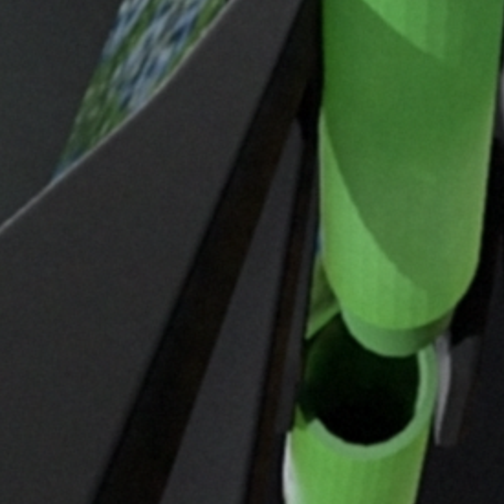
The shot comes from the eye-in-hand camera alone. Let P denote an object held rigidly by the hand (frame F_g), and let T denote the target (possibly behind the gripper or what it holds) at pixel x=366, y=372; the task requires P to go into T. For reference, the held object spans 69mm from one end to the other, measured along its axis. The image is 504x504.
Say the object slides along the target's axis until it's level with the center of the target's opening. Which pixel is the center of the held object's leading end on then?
(384, 372)

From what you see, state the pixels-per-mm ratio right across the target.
7.6

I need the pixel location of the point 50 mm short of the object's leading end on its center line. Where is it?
(411, 12)

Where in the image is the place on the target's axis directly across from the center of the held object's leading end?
(380, 289)

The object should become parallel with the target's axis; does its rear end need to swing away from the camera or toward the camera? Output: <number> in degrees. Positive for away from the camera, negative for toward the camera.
4

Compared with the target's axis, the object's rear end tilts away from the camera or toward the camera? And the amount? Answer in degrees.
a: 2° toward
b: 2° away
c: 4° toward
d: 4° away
c

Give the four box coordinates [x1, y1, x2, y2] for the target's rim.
[305, 307, 426, 445]
